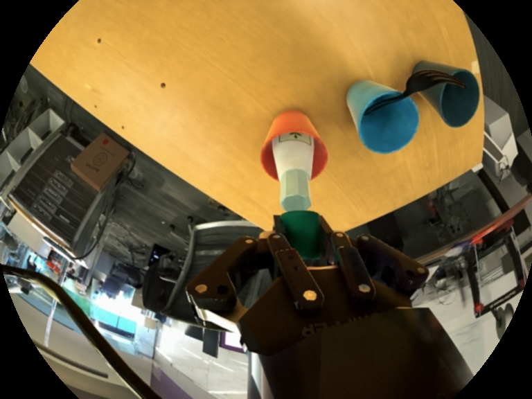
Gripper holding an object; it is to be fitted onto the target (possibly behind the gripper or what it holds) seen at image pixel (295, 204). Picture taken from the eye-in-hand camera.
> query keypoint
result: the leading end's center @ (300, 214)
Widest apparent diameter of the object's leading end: 40 px
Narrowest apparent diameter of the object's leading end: 9 px
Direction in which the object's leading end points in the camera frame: [0.03, -0.95, 0.31]
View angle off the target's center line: 51.0°
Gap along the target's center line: 12 mm
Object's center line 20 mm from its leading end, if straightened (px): (300, 234)
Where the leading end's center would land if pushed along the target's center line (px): (299, 204)
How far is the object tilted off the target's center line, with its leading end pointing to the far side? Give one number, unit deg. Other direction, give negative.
-22.3
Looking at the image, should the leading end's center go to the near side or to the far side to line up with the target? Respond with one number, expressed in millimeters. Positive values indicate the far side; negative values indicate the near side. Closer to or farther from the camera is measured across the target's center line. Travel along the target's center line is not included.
0
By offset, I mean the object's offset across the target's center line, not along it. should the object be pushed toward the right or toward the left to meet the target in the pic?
toward the left
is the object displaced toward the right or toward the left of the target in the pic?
toward the right
